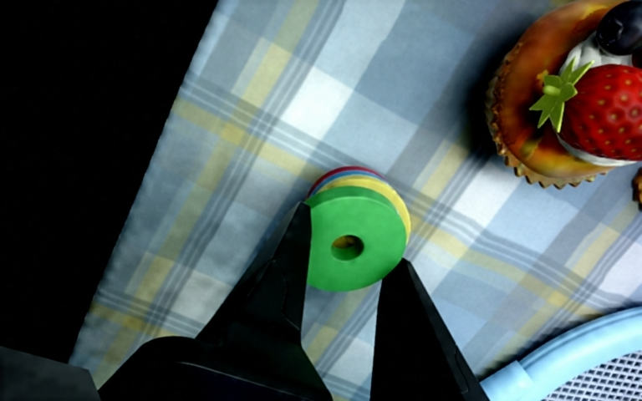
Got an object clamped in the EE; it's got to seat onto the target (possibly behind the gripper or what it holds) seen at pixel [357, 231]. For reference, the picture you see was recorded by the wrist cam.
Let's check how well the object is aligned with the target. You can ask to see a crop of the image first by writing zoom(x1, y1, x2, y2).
zoom(230, 80, 500, 350)
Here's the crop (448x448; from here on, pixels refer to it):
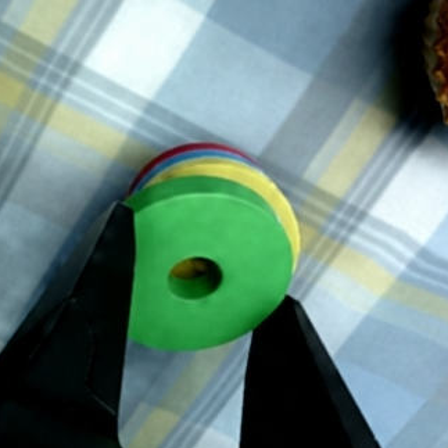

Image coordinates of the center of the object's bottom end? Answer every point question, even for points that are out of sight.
[189, 257]

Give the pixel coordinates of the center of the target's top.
[211, 250]

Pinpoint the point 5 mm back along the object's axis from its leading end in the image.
[192, 271]

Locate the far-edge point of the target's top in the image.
[232, 327]

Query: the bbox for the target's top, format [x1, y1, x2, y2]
[122, 163, 300, 329]

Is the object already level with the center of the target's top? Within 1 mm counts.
No

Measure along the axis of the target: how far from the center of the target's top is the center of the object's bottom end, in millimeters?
11.5 mm

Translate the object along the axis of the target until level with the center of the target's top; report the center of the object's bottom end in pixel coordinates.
[185, 239]

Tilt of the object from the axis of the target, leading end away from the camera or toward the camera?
Toward

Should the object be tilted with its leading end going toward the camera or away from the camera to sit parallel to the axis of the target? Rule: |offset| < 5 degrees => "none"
Away

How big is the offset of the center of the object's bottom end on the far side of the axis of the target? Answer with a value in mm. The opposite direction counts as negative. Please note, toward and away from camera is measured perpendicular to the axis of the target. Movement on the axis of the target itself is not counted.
-4.7

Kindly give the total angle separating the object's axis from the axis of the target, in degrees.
15

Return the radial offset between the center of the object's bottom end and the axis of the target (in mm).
7.3
